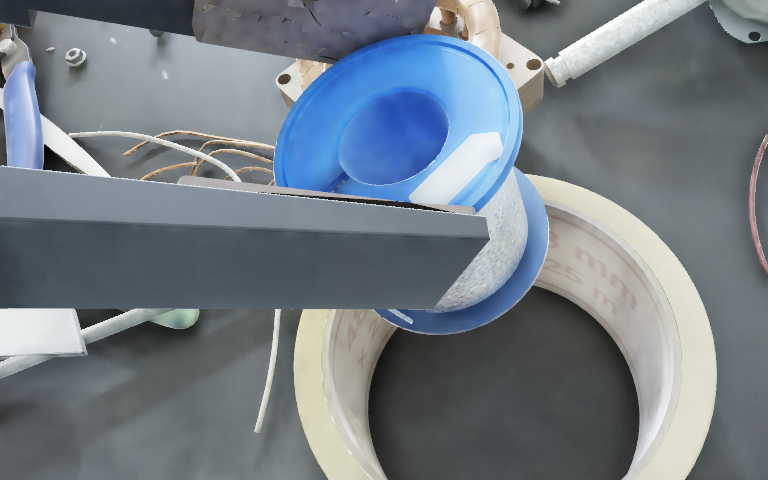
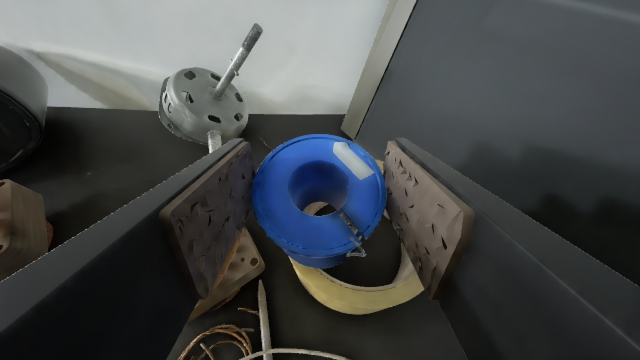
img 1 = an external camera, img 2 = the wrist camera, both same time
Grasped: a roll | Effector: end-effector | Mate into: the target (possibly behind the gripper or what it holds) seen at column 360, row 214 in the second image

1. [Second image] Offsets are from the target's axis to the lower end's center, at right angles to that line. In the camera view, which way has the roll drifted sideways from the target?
To the left

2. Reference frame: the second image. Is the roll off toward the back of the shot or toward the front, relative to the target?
Toward the front

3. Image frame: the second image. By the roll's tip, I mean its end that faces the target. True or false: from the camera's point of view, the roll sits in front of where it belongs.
True

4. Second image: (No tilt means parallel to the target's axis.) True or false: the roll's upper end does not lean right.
false

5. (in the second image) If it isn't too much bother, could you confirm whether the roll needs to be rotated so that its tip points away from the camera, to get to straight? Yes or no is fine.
No

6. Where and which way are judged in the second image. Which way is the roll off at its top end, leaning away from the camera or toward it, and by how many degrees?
Toward the camera, 8°

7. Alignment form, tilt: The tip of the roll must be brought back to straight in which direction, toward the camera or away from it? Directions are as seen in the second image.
The tip must be brought back 8° toward the camera.
